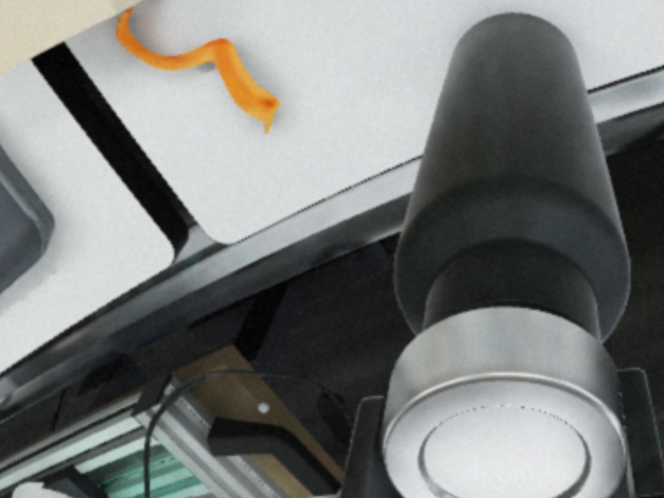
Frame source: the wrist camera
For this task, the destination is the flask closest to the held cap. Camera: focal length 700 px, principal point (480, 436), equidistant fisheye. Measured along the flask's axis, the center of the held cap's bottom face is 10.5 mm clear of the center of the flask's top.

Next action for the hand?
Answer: Shift the held cap 0.11 cm to the right and 0.24 cm away from the viewer. Then guide it straight on.

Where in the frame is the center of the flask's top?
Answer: (510, 376)

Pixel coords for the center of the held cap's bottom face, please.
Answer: (505, 397)

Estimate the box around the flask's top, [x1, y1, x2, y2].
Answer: [415, 299, 604, 440]

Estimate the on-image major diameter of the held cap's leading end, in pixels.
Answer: 231 px

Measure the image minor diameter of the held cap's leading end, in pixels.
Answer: 165 px

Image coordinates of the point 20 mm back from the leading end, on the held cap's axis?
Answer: (504, 460)

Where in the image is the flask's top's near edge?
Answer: (512, 298)

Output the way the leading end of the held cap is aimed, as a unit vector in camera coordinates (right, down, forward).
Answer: [0.03, -0.74, 0.67]

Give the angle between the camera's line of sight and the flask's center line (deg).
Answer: 42°

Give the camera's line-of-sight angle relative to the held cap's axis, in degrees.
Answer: 45°

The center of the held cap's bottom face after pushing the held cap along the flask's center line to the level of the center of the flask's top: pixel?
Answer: (506, 369)
